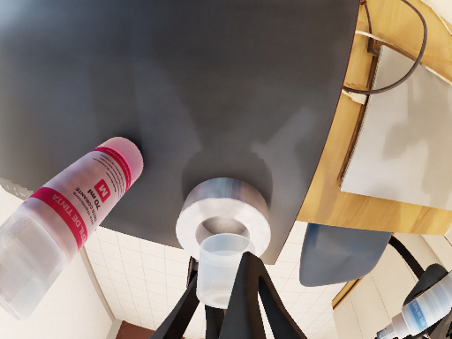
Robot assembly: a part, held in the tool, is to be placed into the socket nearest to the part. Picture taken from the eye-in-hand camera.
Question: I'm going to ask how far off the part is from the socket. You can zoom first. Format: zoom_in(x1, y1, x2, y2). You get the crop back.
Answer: zoom_in(140, 150, 310, 320)
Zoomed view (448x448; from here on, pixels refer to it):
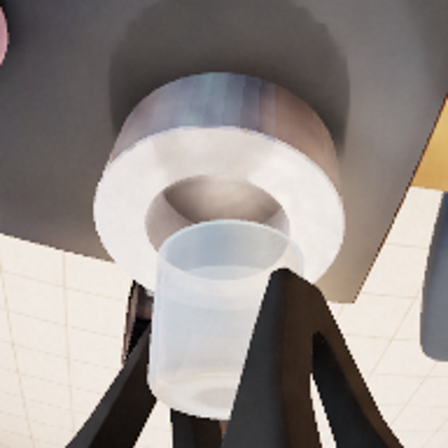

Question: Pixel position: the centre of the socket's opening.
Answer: x=217, y=231

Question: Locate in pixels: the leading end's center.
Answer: x=230, y=263

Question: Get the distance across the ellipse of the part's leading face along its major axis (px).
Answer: 147 px

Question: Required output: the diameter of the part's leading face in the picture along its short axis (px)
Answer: 80 px

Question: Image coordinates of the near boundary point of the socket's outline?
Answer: x=223, y=175

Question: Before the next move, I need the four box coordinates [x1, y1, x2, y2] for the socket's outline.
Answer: [144, 175, 290, 280]

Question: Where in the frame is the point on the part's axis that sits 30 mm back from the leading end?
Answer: x=227, y=376

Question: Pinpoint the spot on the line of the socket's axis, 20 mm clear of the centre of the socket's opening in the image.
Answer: x=209, y=287

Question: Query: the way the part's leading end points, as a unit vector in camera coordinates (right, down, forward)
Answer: [0.03, -0.58, 0.81]

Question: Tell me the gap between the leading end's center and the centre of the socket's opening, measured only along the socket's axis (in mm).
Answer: 14.6 mm

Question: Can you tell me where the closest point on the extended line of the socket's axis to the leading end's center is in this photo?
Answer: x=211, y=271

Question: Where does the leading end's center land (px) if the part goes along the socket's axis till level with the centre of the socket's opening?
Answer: x=234, y=223

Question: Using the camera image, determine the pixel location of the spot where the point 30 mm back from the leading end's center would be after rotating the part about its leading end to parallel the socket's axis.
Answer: x=219, y=365

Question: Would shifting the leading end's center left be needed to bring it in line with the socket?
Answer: Yes

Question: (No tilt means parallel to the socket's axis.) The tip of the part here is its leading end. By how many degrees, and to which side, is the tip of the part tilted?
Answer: 4° to the left

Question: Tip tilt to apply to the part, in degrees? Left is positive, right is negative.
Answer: -4°

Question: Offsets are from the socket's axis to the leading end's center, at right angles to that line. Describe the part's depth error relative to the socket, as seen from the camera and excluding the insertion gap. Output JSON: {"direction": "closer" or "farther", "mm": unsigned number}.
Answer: {"direction": "closer", "mm": 3.8}

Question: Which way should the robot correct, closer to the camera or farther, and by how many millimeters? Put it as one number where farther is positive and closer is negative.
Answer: +3.8 mm

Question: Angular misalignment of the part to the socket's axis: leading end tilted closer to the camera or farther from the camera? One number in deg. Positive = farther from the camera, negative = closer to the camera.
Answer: -10

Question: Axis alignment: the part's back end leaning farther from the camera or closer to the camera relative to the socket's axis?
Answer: Farther
